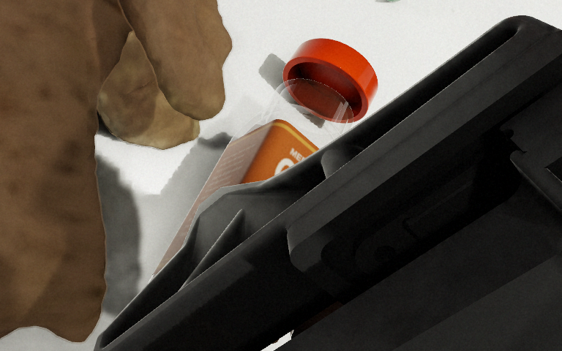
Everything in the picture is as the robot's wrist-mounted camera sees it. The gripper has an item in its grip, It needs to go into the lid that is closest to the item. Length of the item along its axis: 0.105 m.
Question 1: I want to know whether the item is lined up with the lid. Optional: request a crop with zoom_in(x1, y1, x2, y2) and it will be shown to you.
zoom_in(240, 0, 420, 180)
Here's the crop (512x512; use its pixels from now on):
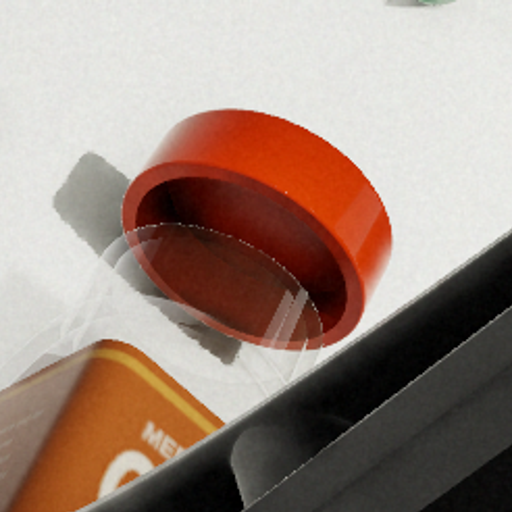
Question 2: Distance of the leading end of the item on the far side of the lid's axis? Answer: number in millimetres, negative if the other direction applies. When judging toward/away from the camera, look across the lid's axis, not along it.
-4.1
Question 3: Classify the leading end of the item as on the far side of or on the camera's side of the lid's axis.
camera's side
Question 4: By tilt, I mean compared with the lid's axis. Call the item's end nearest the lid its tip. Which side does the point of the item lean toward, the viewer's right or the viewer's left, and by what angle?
The viewer's left, 4°
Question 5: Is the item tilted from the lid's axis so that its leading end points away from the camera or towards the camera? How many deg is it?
7° away
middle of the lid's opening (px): (239, 262)
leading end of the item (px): (207, 312)
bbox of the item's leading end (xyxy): [97, 223, 323, 391]
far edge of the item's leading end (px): (173, 373)
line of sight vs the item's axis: 52°
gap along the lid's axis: 13.9 mm
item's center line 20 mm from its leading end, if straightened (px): (150, 409)
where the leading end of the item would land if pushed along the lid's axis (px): (245, 249)
